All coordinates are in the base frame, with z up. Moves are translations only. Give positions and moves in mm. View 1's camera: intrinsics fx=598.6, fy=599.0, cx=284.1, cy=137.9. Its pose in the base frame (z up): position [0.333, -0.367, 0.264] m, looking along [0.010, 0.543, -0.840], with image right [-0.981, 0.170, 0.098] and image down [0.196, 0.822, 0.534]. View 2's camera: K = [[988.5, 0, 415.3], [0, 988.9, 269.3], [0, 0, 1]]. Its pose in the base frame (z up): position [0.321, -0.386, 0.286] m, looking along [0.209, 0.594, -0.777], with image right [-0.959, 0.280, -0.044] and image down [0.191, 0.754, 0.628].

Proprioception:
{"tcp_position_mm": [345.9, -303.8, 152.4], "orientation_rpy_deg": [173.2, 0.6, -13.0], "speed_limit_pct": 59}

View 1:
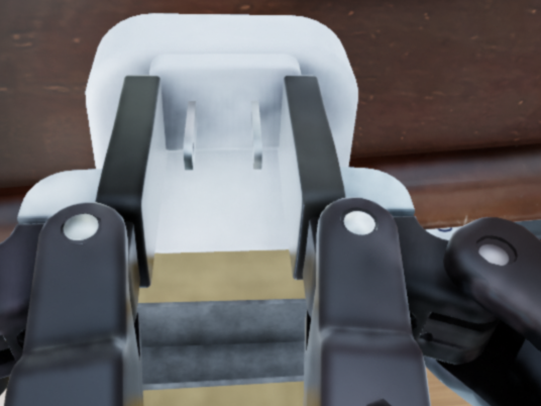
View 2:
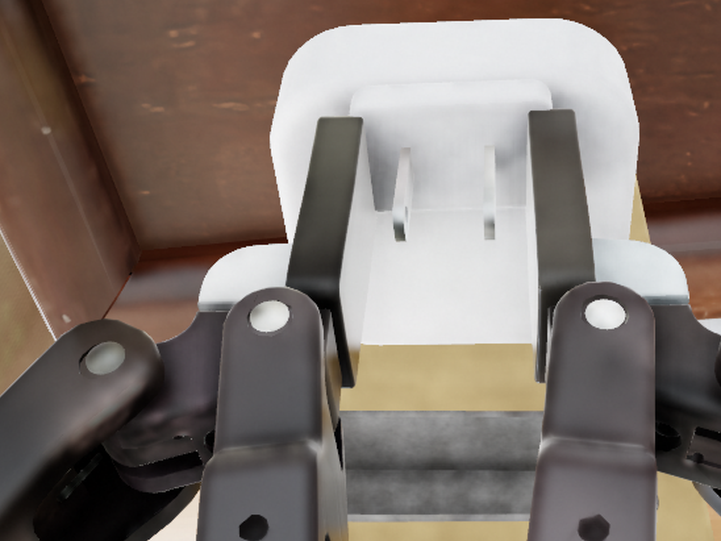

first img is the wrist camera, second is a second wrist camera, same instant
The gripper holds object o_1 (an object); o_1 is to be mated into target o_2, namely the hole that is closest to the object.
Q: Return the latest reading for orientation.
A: [173.2, 0.6, -13.0]

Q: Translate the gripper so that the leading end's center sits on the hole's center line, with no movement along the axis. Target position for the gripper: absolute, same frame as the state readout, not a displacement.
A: [344.1, -303.4, 164.4]

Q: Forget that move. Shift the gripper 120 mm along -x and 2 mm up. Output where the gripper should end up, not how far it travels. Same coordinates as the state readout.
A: [225.9, -303.8, 154.4]
